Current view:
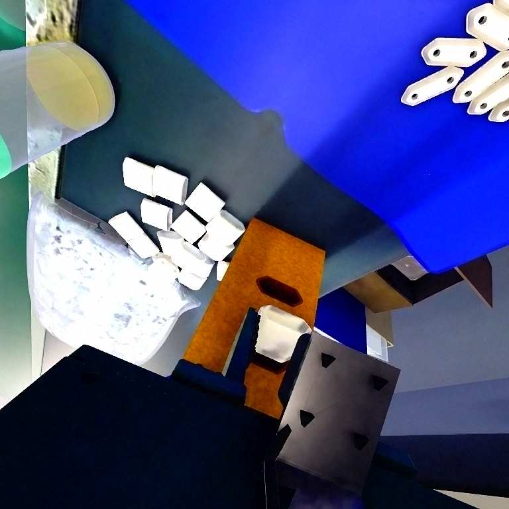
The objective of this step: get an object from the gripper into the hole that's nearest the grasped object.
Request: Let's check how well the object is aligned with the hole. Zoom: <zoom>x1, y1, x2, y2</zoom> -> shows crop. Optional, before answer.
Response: <zoom>200, 290, 300, 390</zoom>
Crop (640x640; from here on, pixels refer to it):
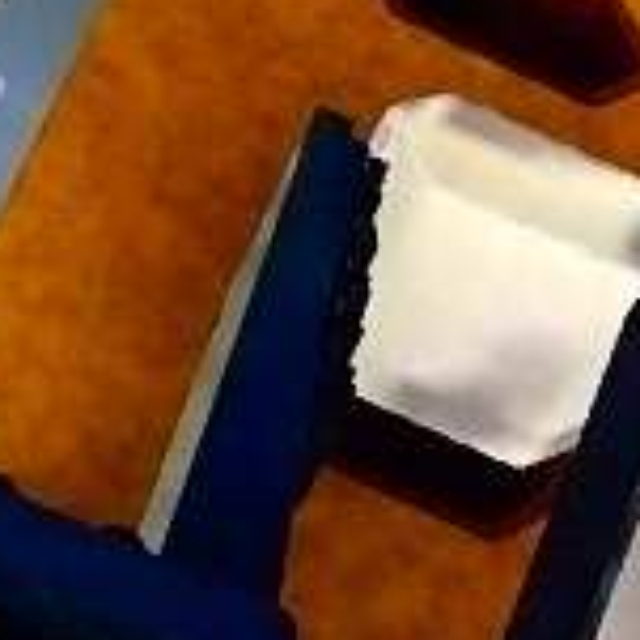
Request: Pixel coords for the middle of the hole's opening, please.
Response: (395, 403)
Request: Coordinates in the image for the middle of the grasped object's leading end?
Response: (425, 375)
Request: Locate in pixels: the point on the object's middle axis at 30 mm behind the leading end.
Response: (545, 195)
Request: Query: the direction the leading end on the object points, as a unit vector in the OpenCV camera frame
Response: [-0.37, 0.77, 0.52]
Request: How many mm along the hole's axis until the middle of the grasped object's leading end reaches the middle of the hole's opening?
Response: 10 mm
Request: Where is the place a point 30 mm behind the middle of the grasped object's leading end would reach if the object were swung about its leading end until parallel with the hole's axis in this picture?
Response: (536, 261)
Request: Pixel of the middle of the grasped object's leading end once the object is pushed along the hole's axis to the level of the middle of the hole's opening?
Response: (395, 406)
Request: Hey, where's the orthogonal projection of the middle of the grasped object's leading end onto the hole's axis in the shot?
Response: (425, 372)
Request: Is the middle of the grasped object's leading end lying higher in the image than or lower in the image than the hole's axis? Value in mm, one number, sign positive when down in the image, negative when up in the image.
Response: 0
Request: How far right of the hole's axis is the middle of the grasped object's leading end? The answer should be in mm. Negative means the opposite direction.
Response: 0
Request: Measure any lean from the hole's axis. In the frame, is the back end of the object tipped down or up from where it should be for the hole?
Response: up
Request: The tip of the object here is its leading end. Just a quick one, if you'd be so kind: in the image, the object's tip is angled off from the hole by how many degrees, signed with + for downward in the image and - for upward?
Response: +15°
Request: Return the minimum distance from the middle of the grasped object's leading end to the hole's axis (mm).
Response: 0 mm
